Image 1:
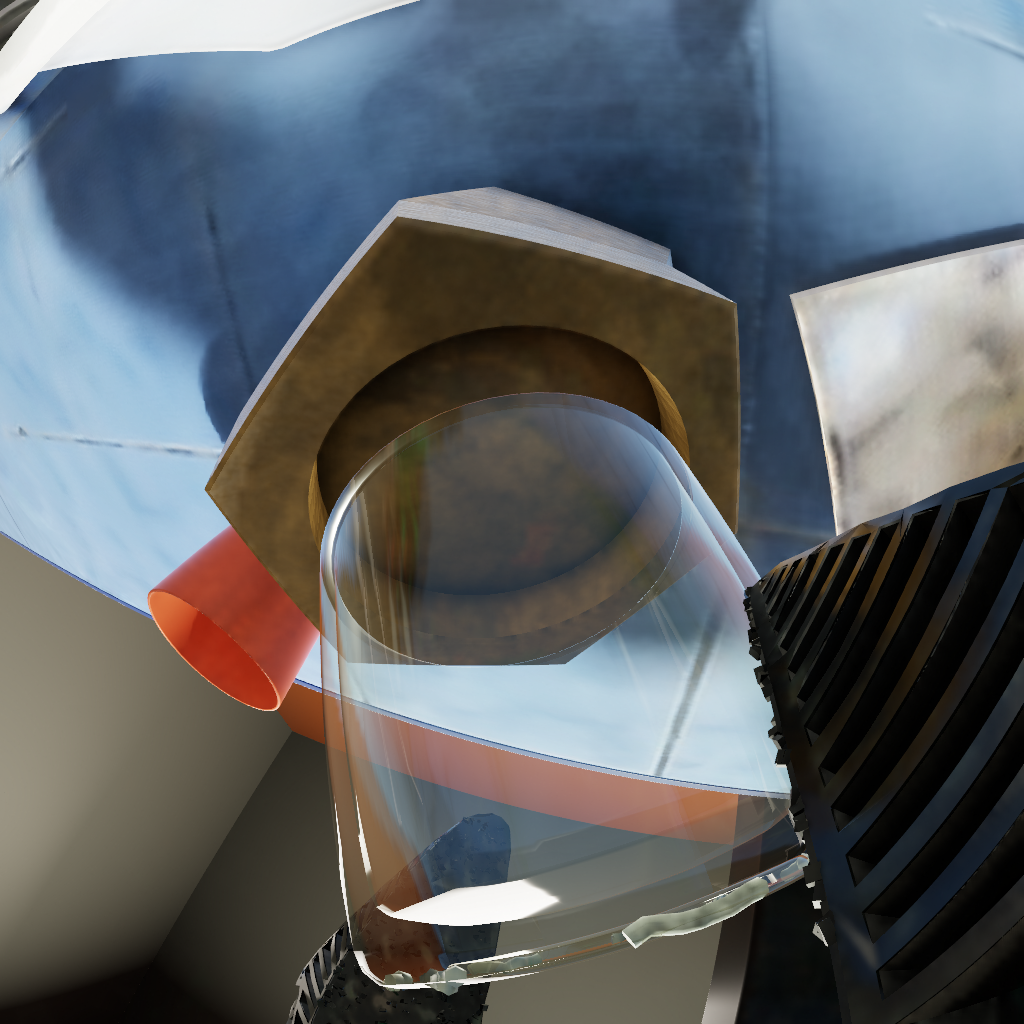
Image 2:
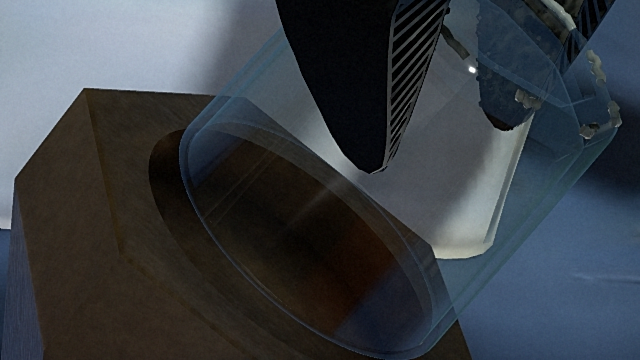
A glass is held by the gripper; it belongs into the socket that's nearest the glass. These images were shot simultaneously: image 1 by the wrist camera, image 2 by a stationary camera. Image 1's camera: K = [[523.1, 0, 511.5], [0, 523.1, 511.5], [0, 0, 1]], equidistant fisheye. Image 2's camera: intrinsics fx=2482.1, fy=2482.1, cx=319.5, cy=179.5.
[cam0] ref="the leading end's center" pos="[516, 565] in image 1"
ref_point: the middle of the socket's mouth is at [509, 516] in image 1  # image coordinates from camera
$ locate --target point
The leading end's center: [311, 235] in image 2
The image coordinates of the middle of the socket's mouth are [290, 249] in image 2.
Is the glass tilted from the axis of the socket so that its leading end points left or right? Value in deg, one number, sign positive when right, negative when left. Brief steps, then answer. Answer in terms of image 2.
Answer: Leading end at [311, 235]
50 mm back along its center line: [451, 81]
If it were straight, that would be at [446, 76]
The difference has a component of 7.0 px right
At about 4.62 px/mm, that's 7.0 / 4.62 = 1.5 mm
Its back end leans asin(1.5 / 50) = 2° that way, so its leading end points left
Final answer: -2
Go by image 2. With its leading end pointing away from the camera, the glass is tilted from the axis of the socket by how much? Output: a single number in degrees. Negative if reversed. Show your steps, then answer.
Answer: If it were straight, the glass would be seen about 64° from end-on
It's seen about 64° from end-on
Its back end leans 64 - 64 = 0°
Final answer: 0
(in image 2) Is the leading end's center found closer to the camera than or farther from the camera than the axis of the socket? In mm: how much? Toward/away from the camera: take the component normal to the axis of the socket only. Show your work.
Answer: Image 2: leading end at [311, 235], socket at [290, 249]
Image 1: leading end at [516, 565], socket at [509, 516]
Let g be the gap along the axis, d the offset away from image 2's camera, and s the offset to the right in image 2
s ≈ 1.6 mm
In image 2 it looks 5.5 mm out along the axis: 0.9 g + 0.44 d = 5.5
In image 1 it looks 9.5 mm out along the axis: 0.66 g - 0.65 d + 0.39 s = 9.5
Solving: g = 8.5 mm, d = -5.0 mm
Final answer: Closer, 5.0 mm
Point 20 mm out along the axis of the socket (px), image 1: [530, 590]
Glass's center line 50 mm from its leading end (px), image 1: [595, 816]
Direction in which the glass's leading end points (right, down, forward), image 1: [-0.21, -0.64, 0.74]
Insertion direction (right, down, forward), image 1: [-0.19, -0.62, 0.76]
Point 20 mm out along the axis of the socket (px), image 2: [342, 188]
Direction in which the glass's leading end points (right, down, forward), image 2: [-0.60, 0.67, 0.43]
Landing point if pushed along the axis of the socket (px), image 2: [289, 261]
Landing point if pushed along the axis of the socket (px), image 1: [508, 535]
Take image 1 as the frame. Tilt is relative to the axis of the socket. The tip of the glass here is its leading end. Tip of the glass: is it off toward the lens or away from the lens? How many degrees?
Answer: Toward the lens, 2°
